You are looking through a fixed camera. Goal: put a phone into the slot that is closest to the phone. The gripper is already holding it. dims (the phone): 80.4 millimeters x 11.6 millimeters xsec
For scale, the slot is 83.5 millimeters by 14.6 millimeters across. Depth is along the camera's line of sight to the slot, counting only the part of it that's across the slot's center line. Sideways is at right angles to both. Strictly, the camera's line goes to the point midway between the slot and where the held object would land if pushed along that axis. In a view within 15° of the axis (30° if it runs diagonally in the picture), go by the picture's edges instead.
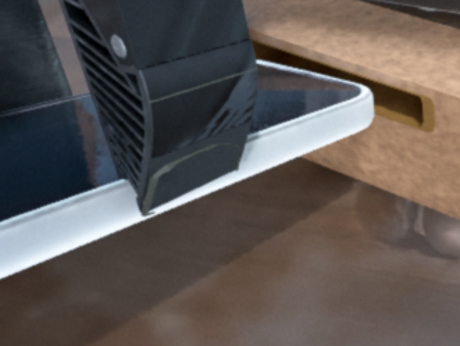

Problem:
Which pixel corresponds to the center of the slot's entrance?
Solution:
[331, 82]
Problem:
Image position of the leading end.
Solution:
[313, 84]
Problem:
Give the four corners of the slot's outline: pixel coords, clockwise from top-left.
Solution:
[244, 38], [421, 97], [424, 129], [253, 69]
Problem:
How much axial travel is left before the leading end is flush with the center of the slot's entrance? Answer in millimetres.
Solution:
6.1 mm
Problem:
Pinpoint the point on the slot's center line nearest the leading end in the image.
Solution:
[320, 89]
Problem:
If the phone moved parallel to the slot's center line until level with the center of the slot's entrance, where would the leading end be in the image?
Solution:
[324, 77]
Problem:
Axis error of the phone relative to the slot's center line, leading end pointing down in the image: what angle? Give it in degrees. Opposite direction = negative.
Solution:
14
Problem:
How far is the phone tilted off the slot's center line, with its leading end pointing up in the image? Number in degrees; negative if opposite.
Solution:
-14
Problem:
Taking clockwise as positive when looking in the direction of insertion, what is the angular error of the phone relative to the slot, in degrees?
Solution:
-9°
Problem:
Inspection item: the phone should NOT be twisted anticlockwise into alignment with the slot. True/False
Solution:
True
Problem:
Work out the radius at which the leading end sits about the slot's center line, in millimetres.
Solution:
3.4
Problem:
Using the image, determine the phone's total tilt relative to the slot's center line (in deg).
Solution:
14
